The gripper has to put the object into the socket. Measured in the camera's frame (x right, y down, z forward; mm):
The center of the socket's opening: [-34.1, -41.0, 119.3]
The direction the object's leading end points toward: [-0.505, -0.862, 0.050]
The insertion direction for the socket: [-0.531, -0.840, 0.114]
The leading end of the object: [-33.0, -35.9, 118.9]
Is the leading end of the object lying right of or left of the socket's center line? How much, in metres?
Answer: left, 0.0017 m

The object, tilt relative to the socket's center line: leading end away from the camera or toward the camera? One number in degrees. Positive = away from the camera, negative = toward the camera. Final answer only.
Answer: -4

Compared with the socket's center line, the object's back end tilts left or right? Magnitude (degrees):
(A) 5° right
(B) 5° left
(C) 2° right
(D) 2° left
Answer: D
